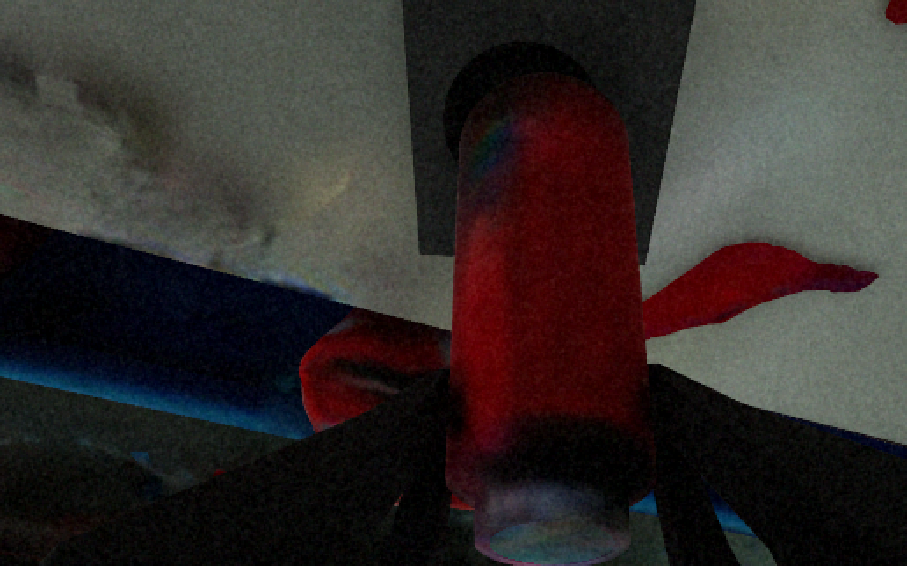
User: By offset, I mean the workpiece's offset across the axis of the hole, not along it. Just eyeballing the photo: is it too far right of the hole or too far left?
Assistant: It's too far right.
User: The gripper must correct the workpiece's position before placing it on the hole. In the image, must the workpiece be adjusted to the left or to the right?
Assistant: To the left
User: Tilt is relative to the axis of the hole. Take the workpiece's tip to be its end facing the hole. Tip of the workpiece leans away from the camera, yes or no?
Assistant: No
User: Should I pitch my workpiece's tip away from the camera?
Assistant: Yes.
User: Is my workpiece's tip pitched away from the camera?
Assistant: No.
